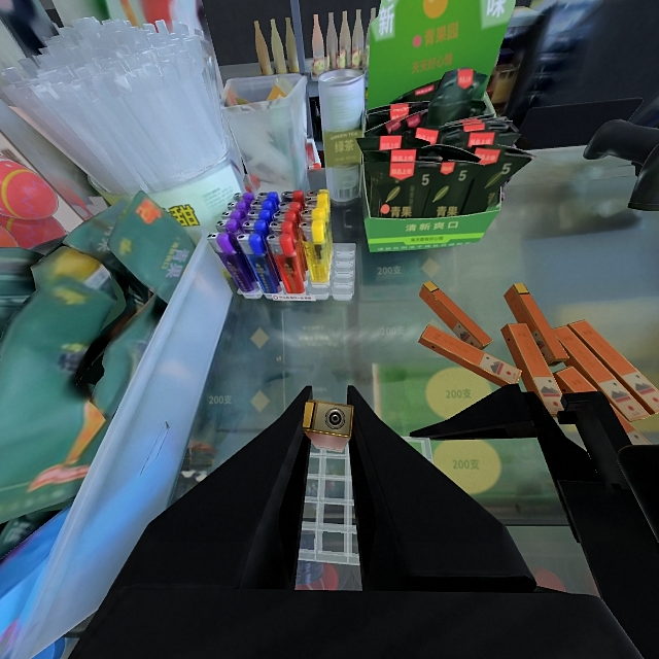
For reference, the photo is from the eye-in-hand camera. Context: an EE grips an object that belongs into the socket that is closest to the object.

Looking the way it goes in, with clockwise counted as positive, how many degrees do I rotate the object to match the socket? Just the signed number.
-6
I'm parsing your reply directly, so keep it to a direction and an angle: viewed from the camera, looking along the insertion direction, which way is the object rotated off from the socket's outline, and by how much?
clockwise 6°
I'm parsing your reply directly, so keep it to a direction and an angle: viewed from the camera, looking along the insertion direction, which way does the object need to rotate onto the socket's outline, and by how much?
counterclockwise 6°
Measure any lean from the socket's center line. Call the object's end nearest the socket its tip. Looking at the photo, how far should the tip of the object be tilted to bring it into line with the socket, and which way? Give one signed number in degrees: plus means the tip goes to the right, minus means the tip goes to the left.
4°
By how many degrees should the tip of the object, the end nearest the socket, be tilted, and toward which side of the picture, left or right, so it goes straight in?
4° to the right
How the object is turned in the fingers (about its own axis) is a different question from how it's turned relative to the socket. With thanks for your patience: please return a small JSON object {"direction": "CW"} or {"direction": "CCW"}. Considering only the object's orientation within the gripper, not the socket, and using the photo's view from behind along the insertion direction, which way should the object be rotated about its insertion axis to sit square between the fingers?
{"direction": "CCW"}
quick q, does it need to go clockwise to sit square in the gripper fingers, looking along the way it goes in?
no
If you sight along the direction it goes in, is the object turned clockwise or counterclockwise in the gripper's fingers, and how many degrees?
Clockwise, 8 degrees
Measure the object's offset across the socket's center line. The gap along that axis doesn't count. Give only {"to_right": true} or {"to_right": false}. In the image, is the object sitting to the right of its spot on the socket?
{"to_right": false}
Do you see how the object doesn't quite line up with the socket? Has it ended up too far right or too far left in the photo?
It's ended up too far left.
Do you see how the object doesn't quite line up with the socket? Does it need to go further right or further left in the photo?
It needs to go further right.
